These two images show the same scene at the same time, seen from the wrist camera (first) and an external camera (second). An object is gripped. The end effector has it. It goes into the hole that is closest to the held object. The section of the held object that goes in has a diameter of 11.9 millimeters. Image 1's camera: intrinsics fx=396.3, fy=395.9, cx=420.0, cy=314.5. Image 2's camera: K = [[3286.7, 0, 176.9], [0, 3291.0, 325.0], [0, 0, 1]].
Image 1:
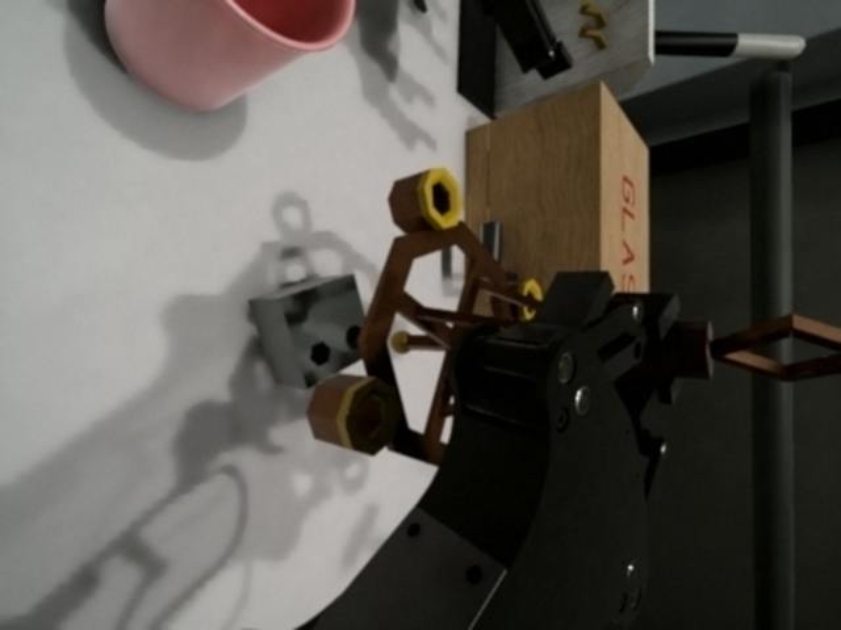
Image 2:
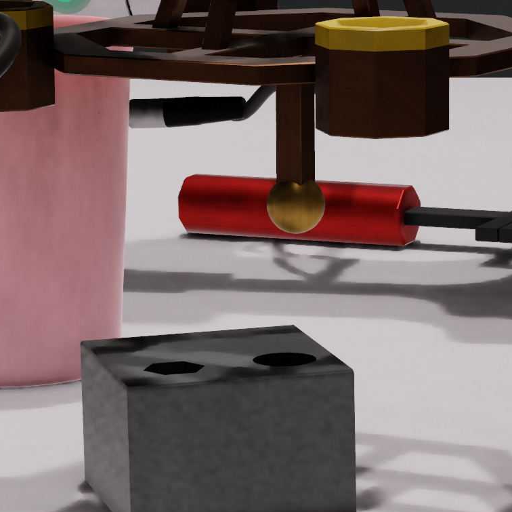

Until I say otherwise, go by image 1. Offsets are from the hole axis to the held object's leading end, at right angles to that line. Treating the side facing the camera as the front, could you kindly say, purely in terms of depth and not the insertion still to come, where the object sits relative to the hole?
Behind it
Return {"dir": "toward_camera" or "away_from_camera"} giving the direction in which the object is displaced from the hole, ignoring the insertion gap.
{"dir": "away_from_camera"}
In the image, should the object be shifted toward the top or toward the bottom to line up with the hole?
Toward the top
